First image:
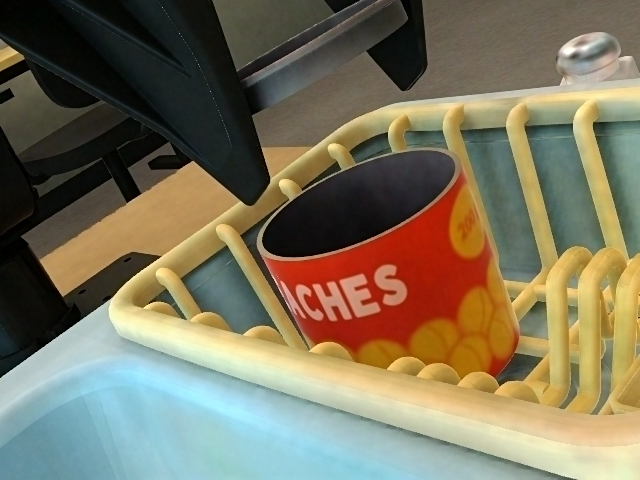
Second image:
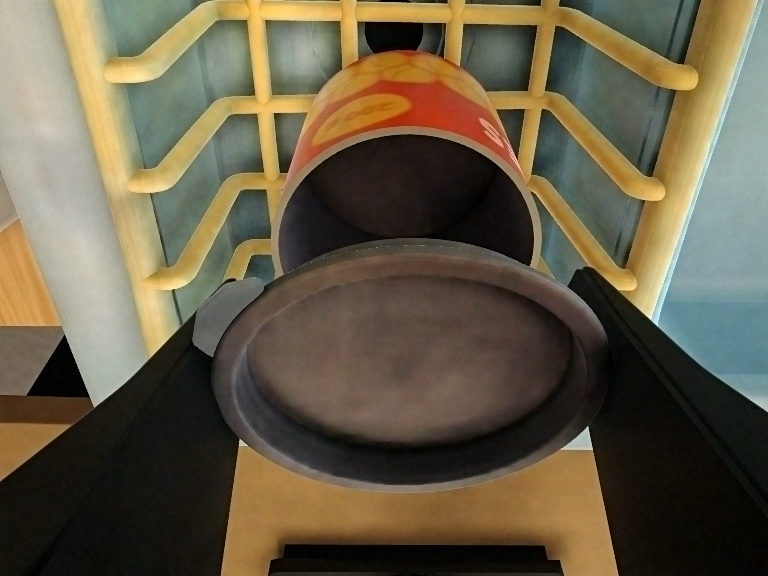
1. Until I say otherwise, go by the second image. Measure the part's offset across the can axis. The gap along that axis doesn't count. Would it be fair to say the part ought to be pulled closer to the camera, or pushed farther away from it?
pushed
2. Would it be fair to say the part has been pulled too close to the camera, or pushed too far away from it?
pulled
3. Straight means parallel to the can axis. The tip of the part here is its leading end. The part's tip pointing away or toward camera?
toward
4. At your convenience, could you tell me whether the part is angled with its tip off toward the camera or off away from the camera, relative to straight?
Toward
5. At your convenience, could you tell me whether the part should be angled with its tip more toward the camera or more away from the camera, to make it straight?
Away
